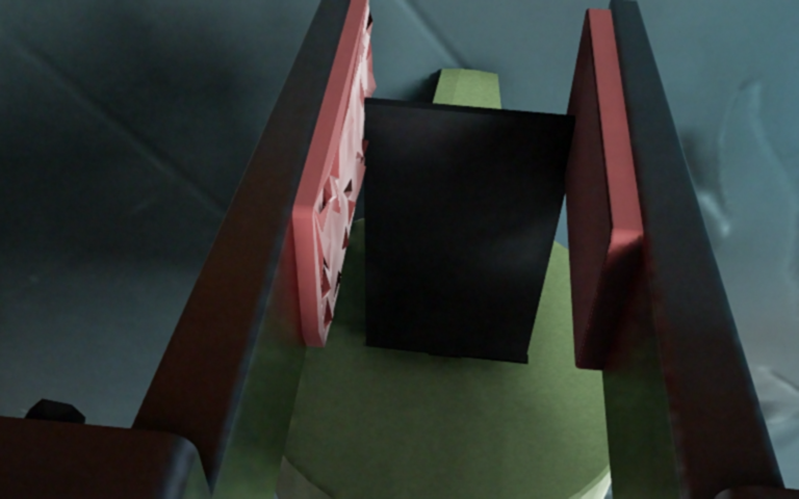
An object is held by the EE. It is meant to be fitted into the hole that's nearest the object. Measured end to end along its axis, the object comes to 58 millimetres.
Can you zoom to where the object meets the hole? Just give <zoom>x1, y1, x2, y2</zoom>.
<zoom>270, 19, 750, 499</zoom>
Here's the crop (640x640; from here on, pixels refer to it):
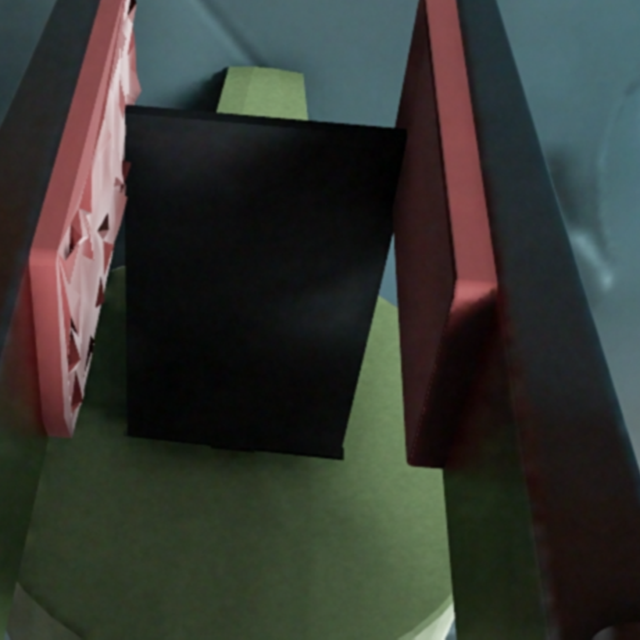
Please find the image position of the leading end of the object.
[232, 445]
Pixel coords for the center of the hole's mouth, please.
[234, 432]
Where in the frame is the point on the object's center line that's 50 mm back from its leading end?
[263, 169]
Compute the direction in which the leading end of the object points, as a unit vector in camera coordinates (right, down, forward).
[-0.02, 0.67, 0.74]
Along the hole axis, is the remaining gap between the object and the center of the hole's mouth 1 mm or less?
Yes
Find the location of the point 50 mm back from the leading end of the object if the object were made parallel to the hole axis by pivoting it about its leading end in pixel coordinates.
[269, 164]
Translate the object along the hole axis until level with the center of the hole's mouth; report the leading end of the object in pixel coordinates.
[232, 445]
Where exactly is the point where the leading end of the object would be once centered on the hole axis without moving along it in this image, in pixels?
[234, 431]
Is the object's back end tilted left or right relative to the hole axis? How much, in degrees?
Left, 1°
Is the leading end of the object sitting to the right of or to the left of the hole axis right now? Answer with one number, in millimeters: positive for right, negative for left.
0.0
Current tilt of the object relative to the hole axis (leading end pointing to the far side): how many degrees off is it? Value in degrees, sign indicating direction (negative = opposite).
1
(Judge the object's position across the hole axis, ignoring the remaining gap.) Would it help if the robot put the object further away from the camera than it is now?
Yes
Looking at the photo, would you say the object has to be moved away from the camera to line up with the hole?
Yes
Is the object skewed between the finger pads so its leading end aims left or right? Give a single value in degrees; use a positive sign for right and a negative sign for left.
-1
